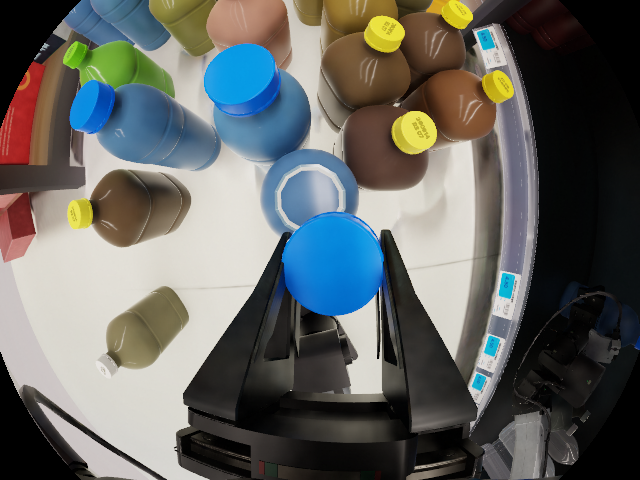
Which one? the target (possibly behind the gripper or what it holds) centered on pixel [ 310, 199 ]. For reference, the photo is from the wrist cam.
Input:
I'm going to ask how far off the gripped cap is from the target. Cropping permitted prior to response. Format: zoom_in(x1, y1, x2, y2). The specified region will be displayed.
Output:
zoom_in(180, 100, 470, 390)
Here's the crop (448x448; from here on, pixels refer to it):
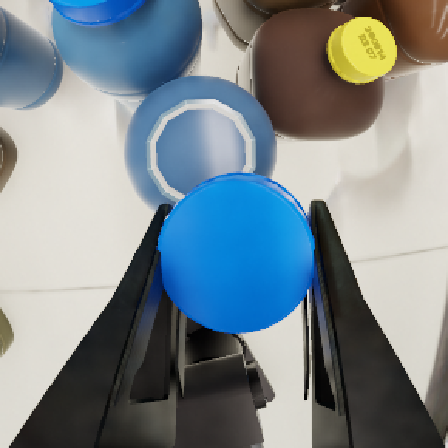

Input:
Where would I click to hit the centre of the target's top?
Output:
(201, 154)

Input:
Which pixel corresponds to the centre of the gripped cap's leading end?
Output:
(240, 244)

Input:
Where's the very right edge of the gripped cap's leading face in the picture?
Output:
(312, 246)

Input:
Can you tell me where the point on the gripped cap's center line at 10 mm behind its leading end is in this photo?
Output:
(237, 252)

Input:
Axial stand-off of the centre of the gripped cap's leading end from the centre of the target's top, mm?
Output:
Unclear from nearly end-on: probably 8 to 21 mm. A look from the side would settle it.

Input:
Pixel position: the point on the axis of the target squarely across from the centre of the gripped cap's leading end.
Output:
(201, 154)

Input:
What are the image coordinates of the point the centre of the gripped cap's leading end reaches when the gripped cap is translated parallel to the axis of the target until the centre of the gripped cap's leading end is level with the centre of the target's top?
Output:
(235, 234)

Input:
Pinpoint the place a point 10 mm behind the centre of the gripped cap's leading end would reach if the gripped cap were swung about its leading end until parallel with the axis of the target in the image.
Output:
(244, 254)

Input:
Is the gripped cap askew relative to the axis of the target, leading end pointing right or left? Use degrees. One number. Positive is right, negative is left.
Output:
10.6

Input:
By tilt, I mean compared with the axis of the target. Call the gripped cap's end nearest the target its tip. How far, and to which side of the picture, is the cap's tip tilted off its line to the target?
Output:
10.6° to the right

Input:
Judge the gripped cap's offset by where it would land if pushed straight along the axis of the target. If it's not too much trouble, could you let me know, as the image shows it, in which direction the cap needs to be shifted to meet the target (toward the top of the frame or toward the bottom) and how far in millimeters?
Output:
Toward the top of the frame, 26.8 mm

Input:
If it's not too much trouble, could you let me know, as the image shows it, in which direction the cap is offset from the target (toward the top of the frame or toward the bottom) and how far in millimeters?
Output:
Toward the bottom of the frame, 26.8 mm

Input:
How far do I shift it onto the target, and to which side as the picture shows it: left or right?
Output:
11.4 mm to the left
